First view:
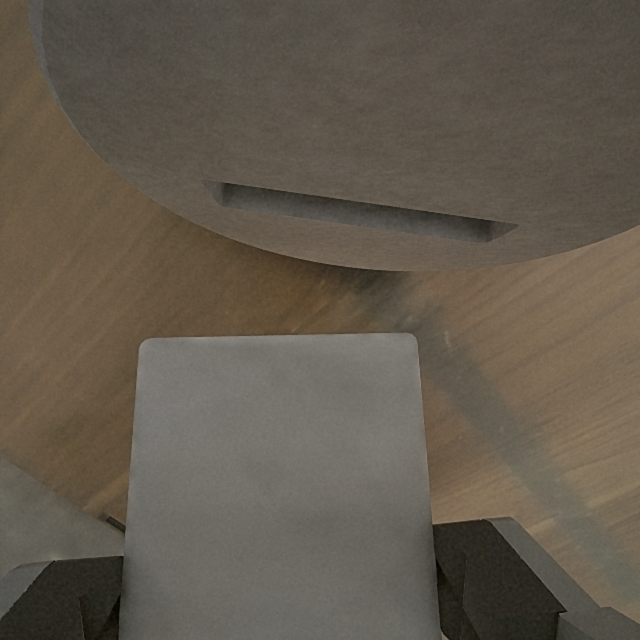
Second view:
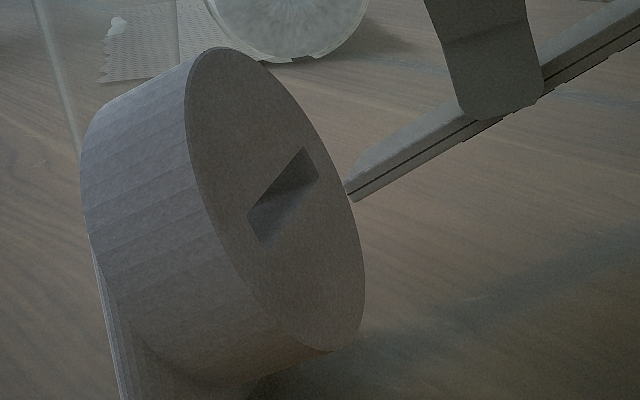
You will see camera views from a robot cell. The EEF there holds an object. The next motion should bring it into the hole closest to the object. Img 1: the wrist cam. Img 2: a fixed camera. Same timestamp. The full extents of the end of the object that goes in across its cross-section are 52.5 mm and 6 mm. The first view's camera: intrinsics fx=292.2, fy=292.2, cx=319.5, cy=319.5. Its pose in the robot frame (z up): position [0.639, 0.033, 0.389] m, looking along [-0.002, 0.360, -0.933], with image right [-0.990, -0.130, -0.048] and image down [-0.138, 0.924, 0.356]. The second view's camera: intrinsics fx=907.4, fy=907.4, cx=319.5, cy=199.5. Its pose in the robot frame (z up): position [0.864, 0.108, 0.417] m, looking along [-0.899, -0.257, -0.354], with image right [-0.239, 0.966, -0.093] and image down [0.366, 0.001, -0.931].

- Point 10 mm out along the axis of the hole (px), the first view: [349, 264]
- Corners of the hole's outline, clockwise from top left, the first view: [198, 178], [522, 224], [485, 243], [219, 206]

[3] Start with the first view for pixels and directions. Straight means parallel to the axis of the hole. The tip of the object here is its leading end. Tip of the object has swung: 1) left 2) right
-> 1

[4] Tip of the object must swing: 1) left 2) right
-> 2

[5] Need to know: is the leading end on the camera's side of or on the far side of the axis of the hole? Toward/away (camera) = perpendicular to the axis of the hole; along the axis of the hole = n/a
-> Far side
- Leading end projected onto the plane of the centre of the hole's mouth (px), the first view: [305, 209]
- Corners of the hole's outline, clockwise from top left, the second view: [303, 145], [320, 176], [266, 253], [245, 215]
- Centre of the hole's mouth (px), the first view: [356, 214]
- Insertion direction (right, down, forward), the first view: [0.14, -0.99, 0.04]

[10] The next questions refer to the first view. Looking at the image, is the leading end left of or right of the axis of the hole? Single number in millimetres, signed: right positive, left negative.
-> -10

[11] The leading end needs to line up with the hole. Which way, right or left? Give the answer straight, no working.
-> Right
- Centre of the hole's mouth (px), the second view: [286, 194]
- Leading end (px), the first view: [287, 332]
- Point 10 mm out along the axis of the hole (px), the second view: [316, 181]

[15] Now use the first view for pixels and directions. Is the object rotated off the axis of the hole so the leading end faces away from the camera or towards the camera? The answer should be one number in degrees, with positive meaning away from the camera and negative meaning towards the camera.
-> 5
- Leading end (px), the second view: [356, 176]
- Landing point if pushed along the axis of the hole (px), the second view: [278, 210]

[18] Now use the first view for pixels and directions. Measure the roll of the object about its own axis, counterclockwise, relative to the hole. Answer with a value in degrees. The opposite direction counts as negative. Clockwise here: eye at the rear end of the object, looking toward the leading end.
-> -6

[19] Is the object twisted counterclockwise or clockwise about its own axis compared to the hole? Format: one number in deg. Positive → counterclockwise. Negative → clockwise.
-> -6
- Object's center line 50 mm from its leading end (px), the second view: [526, 78]
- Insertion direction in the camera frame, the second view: [-0.85, 0.37, 0.38]

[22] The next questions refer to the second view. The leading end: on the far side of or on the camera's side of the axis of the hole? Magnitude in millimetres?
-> Camera's side, 10 mm

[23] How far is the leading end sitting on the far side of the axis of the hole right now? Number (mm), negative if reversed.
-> -10
